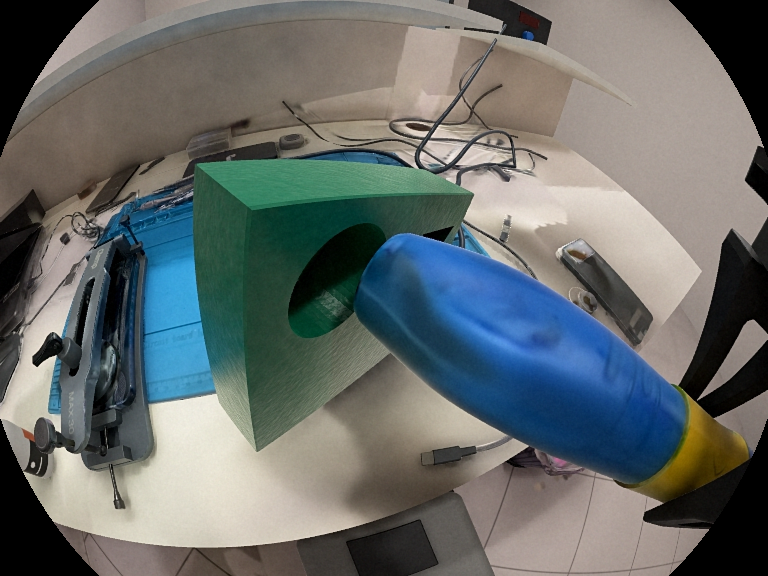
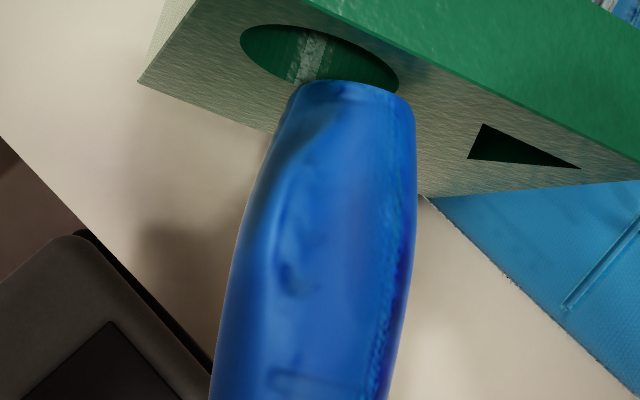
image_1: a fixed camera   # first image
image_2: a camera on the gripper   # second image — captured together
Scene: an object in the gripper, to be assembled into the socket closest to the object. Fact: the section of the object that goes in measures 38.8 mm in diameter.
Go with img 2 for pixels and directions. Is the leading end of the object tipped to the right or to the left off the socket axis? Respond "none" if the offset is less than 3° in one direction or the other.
Left
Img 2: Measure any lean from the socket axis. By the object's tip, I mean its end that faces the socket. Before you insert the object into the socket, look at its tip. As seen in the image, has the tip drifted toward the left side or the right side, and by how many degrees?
The left side, 5 degrees
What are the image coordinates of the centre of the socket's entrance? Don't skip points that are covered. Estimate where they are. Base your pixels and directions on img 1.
[342, 284]
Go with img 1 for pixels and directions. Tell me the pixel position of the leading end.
[380, 274]
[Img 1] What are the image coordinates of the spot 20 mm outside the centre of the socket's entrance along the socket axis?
[395, 324]
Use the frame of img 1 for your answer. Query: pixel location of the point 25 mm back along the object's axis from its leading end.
[452, 316]
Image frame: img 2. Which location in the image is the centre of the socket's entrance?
[318, 65]
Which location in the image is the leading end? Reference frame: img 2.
[354, 98]
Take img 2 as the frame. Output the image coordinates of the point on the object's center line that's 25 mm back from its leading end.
[335, 199]
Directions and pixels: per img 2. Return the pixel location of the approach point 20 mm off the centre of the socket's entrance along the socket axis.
[295, 143]
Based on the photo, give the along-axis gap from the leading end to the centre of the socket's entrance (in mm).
5.5 mm
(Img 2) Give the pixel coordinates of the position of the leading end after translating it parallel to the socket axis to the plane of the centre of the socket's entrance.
[360, 77]
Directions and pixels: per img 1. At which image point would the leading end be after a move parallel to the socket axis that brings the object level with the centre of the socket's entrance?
[366, 265]
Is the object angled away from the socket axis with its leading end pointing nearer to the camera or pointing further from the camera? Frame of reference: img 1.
Nearer
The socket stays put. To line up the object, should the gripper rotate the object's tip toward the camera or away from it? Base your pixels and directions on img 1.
Rotate the tip 3° away from the camera.
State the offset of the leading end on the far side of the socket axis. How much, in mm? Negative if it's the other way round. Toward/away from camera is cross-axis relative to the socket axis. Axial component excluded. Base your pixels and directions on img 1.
5.2
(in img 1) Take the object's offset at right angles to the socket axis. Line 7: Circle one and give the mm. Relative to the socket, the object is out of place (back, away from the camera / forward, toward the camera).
Back, away from the camera, 5.2 mm
